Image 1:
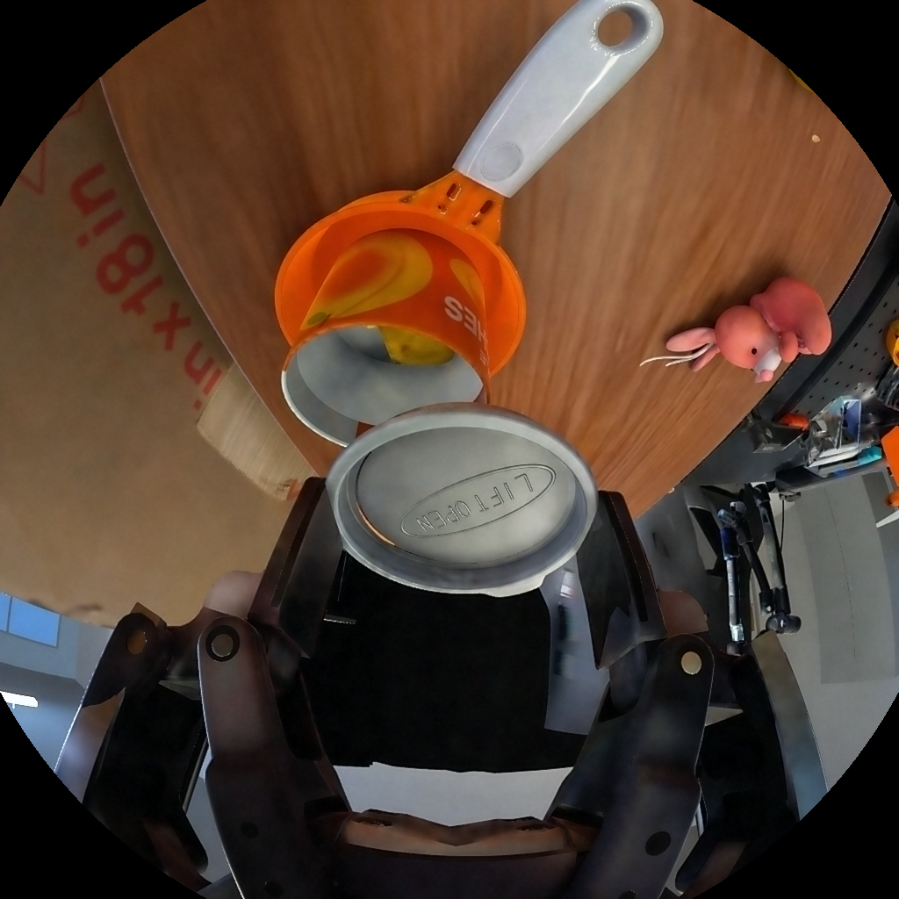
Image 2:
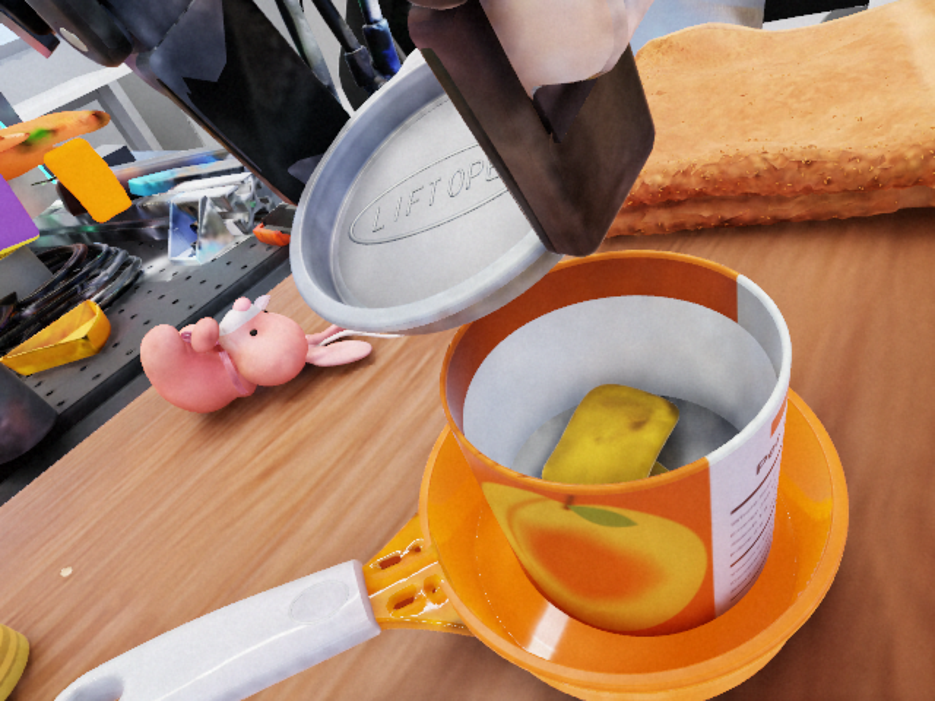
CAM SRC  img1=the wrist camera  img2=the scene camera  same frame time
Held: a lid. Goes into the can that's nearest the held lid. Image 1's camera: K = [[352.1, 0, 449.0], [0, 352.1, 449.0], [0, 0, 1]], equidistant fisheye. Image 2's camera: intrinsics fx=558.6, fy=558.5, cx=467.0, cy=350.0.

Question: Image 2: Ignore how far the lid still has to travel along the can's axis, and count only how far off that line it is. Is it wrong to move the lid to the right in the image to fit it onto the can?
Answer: No
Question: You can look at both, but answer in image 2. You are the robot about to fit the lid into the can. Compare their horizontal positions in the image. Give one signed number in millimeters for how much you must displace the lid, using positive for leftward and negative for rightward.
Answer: -17 mm
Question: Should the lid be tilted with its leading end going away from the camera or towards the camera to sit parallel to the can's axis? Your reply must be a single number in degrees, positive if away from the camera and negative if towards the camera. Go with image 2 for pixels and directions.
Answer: -16
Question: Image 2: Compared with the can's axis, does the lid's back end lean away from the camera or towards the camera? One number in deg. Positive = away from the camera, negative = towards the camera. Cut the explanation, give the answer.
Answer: -16
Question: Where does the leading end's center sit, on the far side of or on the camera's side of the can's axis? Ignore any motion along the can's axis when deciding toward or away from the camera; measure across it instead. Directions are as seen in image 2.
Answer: far side
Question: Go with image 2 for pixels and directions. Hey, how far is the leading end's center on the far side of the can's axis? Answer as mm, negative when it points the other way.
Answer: 17
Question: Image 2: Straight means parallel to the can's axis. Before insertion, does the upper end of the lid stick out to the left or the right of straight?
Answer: left
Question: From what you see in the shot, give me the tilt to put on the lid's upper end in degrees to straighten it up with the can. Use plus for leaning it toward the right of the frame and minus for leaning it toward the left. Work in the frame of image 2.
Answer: 13°
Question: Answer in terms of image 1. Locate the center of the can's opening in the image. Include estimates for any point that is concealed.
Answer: [383, 404]
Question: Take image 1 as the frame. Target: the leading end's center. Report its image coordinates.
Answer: [462, 501]
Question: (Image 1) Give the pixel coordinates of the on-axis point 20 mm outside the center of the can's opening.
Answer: [373, 462]
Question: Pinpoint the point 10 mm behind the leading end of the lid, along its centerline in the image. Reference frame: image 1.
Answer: [461, 532]
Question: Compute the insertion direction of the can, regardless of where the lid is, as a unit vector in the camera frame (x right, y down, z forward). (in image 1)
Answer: [0.03, -0.86, 0.50]
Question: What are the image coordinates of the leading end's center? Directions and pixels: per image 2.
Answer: [458, 194]
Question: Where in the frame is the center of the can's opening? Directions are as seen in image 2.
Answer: [597, 345]
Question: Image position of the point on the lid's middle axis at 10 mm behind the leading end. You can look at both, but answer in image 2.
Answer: [429, 156]
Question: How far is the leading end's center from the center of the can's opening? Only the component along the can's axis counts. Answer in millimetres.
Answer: 30 mm
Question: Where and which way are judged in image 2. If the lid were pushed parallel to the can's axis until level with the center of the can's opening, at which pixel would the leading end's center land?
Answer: [500, 318]
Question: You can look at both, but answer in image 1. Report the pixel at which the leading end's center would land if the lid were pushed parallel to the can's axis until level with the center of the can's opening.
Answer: [463, 406]
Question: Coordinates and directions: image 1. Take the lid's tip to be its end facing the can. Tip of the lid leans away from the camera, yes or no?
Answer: Yes
